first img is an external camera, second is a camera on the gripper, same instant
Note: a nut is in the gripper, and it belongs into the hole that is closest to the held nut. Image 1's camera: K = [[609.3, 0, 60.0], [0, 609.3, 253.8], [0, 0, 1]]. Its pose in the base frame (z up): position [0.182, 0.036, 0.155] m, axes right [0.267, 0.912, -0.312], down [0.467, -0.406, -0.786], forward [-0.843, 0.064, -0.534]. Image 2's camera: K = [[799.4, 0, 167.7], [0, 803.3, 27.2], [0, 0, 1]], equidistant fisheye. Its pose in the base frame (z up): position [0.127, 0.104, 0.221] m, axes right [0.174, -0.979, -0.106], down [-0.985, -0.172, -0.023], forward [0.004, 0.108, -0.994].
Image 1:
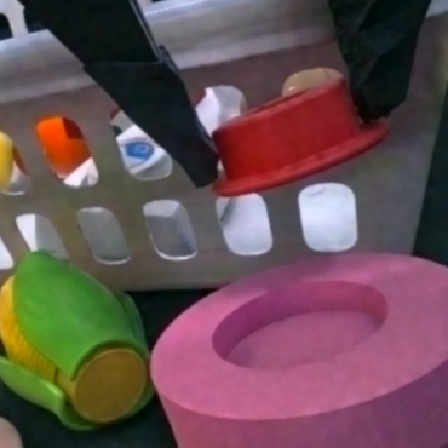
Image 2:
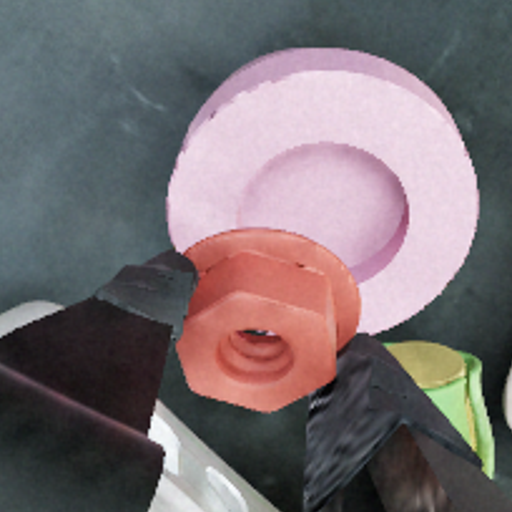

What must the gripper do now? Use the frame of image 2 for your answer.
Tilt the nut's tail end 5 degrees nearer to the camera, pivoting on its leading end. Move the nut 11 mm to the right and 1 mm further from the camera. Then slide it straight in.
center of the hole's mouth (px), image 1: (294, 320)
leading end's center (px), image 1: (297, 164)
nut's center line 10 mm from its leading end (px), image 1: (280, 117)
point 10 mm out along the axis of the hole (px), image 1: (280, 278)
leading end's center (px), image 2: (260, 306)
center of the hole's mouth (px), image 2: (323, 221)
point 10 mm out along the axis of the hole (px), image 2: (324, 247)
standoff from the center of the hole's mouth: 30 mm
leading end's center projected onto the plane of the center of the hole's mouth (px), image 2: (268, 217)
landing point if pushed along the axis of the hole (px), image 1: (338, 297)
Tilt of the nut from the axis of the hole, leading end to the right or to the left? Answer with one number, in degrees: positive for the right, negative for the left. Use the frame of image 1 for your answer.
2
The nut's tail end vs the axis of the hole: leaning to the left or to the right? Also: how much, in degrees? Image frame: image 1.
left, 2 degrees
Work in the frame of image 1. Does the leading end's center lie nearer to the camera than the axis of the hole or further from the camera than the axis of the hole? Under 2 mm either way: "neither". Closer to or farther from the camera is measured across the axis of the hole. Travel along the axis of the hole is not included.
further
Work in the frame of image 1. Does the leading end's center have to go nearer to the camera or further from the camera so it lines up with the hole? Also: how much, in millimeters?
nearer, 6 mm
